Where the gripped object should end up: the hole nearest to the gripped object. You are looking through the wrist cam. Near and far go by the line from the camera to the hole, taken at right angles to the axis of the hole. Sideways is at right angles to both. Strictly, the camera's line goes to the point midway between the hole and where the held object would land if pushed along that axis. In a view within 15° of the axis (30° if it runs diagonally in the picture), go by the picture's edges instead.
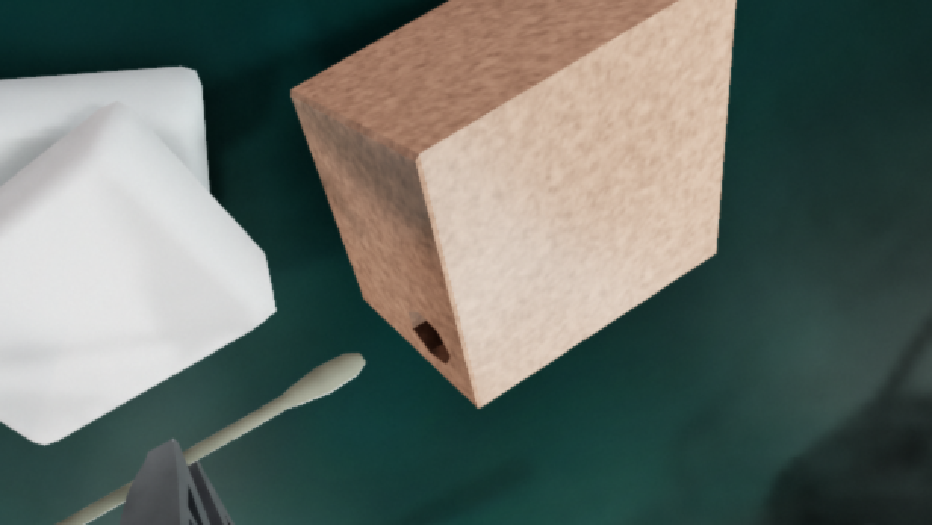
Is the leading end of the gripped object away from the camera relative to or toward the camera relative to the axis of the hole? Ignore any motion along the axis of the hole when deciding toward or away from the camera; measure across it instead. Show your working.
Leading end at (362, 357), hole at (428, 336)
Gap along the axis ≈ 11.7 mm
Pushed straight in, it lands at (422, 319)
Its miss has a component of 4.7 px toward the camera
Scale that way ≈ 1.83 px/mm
Offset = 4.7 / 1.83 = 2.6 mm
So: Toward

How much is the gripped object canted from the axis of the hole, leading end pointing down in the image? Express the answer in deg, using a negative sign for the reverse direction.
2

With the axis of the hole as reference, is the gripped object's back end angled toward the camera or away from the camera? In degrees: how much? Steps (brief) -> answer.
If it were straight, the gripped object would be seen about 79° from end-on
It's seen about 80° from end-on
Its back end leans 80 - 79 = 1° away from the camera, so its leading end points toward the camera
So: Away, 1°
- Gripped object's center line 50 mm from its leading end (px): (81, 518)
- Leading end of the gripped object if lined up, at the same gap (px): (369, 373)
